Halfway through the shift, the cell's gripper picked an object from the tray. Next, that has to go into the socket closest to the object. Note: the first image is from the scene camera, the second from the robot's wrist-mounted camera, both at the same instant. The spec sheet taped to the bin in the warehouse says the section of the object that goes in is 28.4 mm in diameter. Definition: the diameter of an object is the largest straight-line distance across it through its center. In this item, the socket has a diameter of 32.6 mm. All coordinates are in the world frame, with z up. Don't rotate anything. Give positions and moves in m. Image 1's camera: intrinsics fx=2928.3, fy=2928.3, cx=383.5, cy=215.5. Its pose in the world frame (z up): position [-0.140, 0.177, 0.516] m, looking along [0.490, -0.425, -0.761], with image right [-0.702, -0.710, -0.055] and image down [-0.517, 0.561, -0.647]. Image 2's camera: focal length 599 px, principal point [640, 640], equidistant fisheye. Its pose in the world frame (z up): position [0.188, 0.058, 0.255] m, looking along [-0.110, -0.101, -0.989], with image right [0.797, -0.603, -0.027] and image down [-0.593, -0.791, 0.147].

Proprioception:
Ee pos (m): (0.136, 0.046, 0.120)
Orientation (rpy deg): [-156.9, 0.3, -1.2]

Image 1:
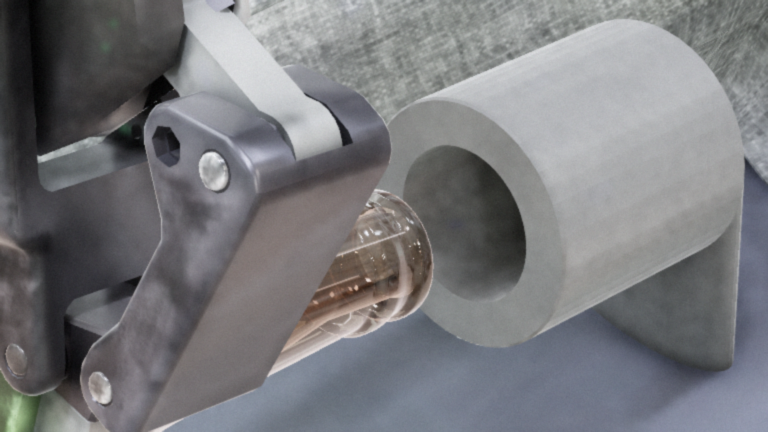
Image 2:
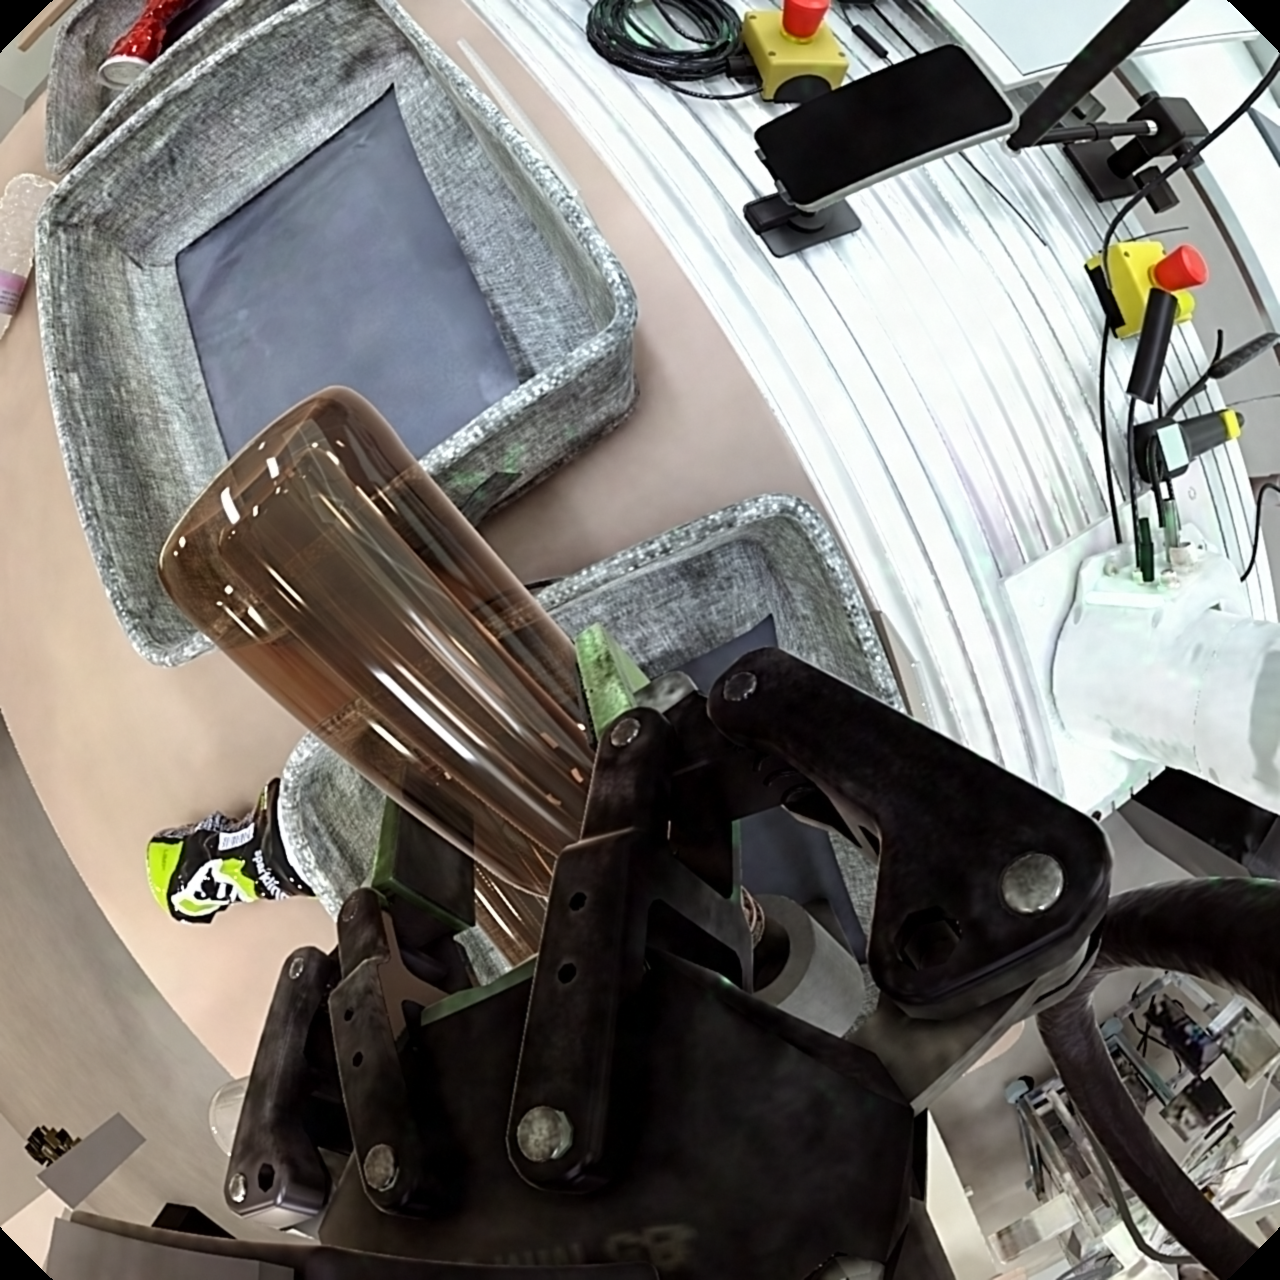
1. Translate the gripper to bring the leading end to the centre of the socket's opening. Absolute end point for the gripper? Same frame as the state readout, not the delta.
(0.133, 0.029, 0.115)
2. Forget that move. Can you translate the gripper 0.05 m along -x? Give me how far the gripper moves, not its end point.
(-0.050, 0.000, 0.000)
